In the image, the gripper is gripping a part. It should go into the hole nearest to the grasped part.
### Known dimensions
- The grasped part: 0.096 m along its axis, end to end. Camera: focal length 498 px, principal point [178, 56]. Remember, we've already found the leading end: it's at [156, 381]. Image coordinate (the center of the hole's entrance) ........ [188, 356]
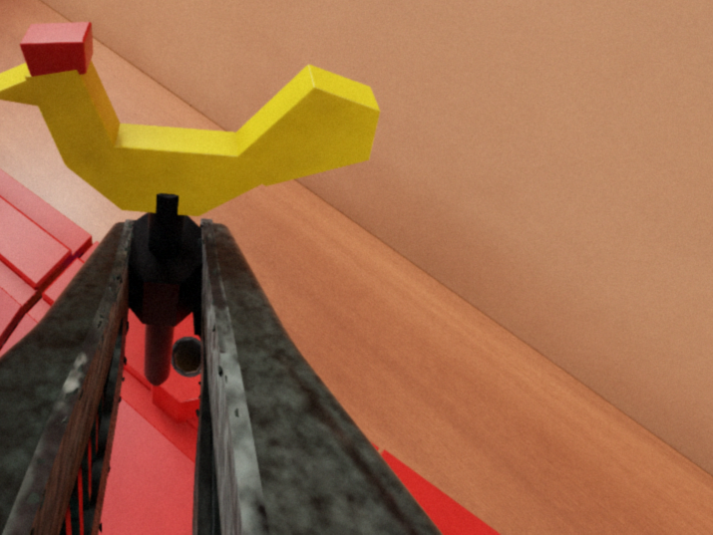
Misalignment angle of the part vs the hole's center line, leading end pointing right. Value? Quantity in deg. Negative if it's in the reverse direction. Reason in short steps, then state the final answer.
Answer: Leading end at [156, 381]
50 mm back along its center line: [164, 256]
If it were straight, that would be at [163, 264]
The difference has a component of 0.1 px left
At about 5.75 px/mm, that's 0.1 / 5.75 = 0.0 mm
Its tail end leans asin(0.0 / 50) = 0° that way
So: 0

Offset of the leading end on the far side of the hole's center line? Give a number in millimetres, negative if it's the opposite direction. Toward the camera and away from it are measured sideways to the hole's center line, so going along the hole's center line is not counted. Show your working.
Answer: Leading end at [156, 381], hole at [188, 356]
Gap along the axis ≈ 25.9 mm
Pushed straight in, it lands at [154, 420]
Its miss has a component of 68.6 px to the near side
Scale that way ≈ 4.07 px/mm
Offset = 68.6 / 4.07 = 16.9 mm
So: -16.9

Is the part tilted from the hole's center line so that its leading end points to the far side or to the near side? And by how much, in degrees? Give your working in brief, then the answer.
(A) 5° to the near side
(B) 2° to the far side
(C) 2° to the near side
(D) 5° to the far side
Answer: Leading end at [156, 381]
50 mm back along its center line: [164, 256]
If it were straight, that would be at [163, 264]
The difference has a component of 7.9 px to the far side
At about 5.35 px/mm, that's 7.9 / 5.35 = 1.5 mm
Its tail end leans asin(1.5 / 50) = 2° that way, so its leading end points to the near side
So: C

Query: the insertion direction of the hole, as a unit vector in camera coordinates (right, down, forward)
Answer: [-0.05, 0.80, 0.60]

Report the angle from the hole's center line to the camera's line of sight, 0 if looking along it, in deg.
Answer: 22°

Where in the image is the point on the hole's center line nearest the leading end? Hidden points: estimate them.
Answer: [195, 313]

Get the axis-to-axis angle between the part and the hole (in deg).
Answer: 2°
